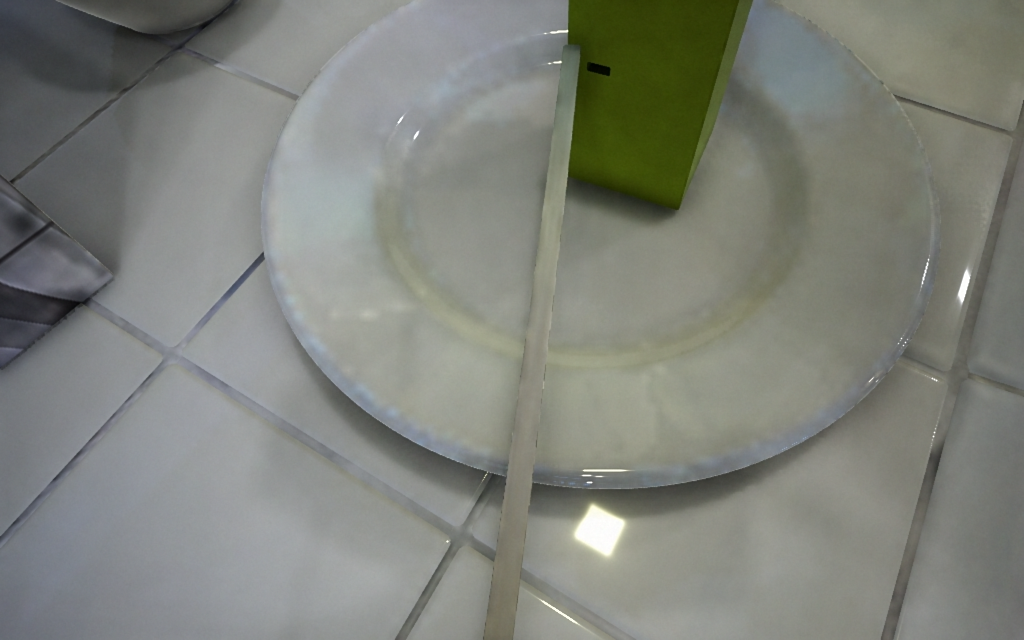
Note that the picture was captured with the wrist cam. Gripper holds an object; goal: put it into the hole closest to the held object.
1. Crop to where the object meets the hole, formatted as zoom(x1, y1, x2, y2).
zoom(480, 0, 650, 170)
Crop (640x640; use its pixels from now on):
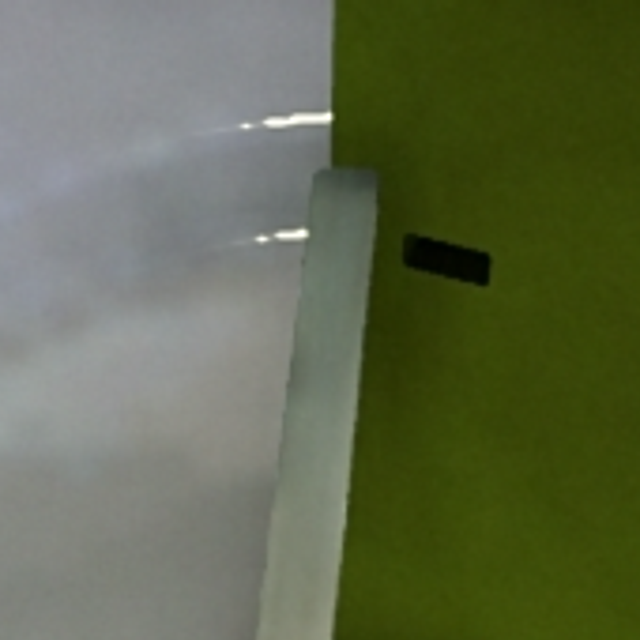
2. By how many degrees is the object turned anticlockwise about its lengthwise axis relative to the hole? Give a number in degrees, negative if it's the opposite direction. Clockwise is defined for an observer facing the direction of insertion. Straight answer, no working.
1
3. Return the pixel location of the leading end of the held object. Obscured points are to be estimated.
(347, 175)
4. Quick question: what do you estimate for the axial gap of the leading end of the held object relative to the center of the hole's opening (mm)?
1 mm
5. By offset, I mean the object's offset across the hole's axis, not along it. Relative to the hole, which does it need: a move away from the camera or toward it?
away
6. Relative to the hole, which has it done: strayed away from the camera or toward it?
toward
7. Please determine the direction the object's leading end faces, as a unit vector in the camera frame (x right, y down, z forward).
[0.13, -0.89, 0.44]
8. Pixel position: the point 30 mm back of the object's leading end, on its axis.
(307, 483)
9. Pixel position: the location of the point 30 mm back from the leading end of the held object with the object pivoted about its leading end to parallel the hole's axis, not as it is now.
(173, 452)
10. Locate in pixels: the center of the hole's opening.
(446, 260)
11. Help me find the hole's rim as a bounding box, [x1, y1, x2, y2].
[401, 231, 492, 288]
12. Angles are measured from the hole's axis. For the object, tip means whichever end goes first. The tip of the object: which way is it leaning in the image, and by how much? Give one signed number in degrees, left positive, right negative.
17°
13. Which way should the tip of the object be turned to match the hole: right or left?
Right
